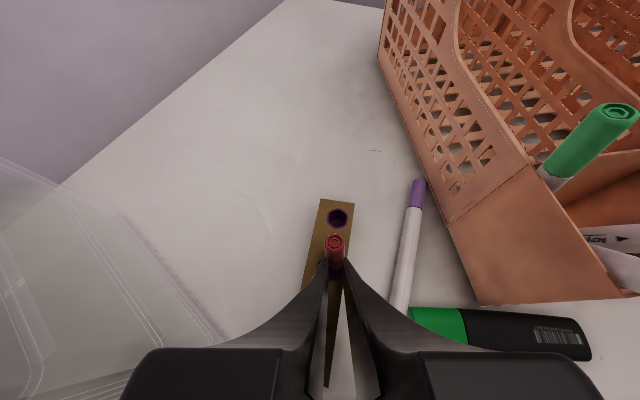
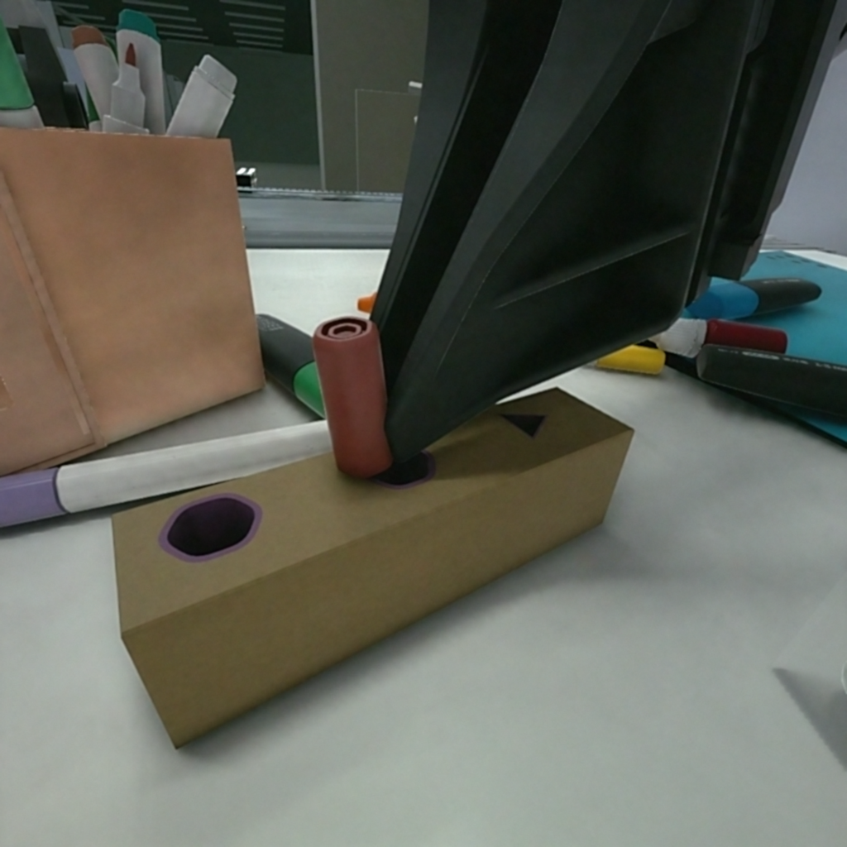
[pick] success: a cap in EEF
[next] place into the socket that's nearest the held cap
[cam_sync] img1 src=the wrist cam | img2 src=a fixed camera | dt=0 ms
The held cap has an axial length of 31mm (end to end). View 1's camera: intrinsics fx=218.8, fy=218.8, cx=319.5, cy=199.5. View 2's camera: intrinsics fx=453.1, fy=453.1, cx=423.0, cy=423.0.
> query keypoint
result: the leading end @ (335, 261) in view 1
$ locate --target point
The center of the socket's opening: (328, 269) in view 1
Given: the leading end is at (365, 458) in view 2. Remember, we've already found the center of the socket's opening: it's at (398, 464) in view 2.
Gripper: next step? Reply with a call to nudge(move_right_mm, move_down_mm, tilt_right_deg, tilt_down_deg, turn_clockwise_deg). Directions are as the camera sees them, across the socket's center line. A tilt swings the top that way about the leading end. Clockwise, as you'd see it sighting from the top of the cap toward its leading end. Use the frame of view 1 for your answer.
nudge(-4.8, 5.3, 0, 8, 0)
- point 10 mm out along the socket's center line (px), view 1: (327, 266)
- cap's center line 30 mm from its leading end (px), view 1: (334, 242)
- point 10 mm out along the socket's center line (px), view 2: (399, 424)
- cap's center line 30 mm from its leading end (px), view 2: (344, 330)
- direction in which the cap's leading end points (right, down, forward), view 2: [0.04, 0.80, 0.61]
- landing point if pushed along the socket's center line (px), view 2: (365, 463)
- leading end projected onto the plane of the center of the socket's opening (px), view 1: (335, 261)
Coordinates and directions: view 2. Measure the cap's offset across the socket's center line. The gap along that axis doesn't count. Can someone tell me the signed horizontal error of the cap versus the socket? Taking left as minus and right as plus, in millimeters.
-7.1 mm
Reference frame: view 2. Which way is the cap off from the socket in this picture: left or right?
left
